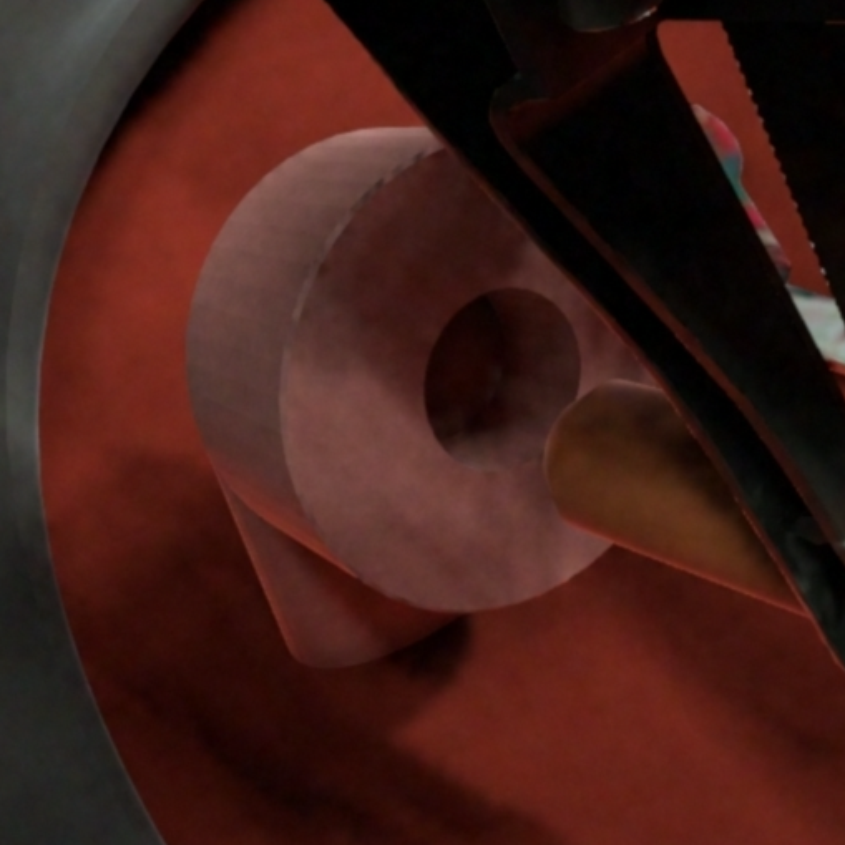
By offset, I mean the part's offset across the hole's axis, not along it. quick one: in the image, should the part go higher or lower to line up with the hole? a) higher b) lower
a
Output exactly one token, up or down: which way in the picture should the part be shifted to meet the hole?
up
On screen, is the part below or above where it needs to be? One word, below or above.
below
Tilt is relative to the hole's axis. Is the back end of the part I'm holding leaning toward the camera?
No.
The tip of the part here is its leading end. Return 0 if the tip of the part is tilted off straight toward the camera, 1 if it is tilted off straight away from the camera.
0
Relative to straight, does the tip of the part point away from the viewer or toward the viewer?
toward
